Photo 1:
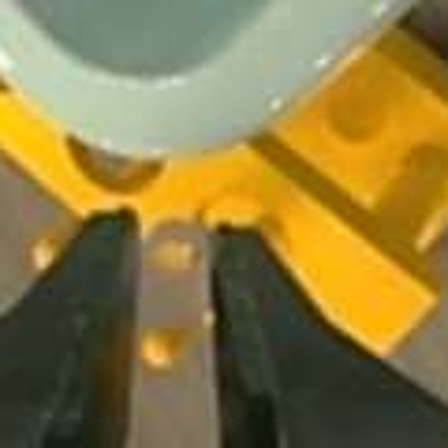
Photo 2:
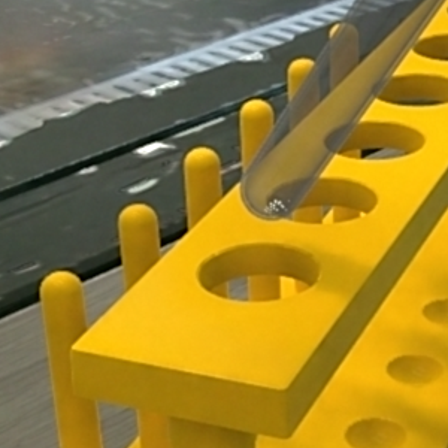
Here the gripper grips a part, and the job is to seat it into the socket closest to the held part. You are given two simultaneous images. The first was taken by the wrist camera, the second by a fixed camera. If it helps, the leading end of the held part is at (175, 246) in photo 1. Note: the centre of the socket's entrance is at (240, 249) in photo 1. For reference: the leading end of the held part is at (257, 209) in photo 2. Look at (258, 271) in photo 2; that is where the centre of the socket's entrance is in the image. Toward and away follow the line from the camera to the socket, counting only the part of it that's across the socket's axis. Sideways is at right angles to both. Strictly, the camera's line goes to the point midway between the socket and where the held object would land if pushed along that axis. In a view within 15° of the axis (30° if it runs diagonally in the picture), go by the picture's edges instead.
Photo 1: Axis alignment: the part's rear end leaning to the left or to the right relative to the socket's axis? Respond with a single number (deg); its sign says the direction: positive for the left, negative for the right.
-3
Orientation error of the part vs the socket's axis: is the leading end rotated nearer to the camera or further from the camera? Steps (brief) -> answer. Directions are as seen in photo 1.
If it were straight, the part would be seen about 37° from end-on
It's seen about 4° from end-on
Its rear end leans 37 - 4 = 33° nearer to the camera, so its leading end points further from the camera
Final answer: Further
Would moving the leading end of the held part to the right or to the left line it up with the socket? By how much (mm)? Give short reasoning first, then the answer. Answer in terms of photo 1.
Leading end at (175, 246), socket at (240, 249)
Gap along the axis ≈ 7.3 mm
Pushed straight in, it lands at (191, 230)
Its miss has a component of 47.9 px to the left
Scale that way ≈ 5.17 px/mm
Offset = 47.9 / 5.17 = 9.3 mm
Final answer: Right, 9.3 mm
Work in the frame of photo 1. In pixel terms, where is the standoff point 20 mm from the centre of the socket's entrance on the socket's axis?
(197, 297)
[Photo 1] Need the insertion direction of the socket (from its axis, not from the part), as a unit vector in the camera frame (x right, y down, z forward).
[0.40, -0.20, 0.89]
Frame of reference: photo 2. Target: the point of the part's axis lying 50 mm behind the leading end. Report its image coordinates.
(395, 6)
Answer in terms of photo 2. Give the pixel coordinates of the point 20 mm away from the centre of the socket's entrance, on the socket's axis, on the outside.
(253, 167)
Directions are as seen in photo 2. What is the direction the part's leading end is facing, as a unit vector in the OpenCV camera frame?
[-0.42, 0.61, 0.68]
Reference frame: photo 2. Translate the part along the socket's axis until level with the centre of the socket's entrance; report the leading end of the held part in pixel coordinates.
(259, 245)
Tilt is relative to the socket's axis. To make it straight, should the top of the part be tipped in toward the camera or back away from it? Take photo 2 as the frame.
It should be tipped 21 degrees back away from the camera.
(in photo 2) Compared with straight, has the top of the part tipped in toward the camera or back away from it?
It has tipped 21 degrees in toward the camera.
